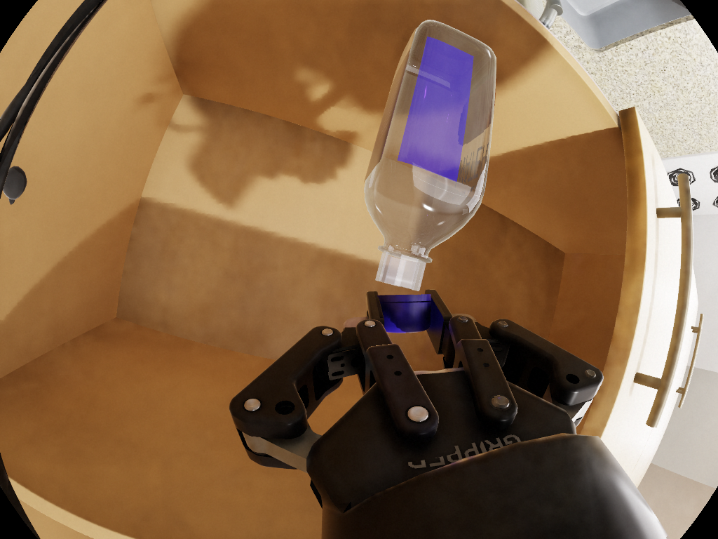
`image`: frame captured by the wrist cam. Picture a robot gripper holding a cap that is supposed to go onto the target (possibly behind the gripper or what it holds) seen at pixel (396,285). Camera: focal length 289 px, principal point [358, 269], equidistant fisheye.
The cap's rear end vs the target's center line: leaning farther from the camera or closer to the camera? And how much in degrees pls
1° closer
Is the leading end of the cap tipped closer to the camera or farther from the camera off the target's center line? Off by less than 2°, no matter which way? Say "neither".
neither
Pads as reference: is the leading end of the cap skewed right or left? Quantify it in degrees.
0°
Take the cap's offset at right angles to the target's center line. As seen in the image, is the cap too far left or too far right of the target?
Too far right
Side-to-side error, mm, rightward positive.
4.9 mm
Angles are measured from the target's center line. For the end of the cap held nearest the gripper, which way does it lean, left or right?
right
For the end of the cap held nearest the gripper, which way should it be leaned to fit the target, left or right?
left
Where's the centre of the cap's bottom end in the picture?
[403, 294]
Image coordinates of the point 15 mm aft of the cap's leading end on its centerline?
[403, 321]
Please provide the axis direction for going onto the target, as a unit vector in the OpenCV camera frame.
[0.25, -0.97, 0.04]
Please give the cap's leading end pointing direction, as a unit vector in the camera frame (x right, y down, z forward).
[-0.01, -1.00, 0.09]
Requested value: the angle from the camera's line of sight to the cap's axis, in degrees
90
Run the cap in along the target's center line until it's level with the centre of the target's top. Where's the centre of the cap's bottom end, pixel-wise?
[405, 287]
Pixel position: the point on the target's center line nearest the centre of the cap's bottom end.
[395, 292]
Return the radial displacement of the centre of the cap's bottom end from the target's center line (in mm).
4.9
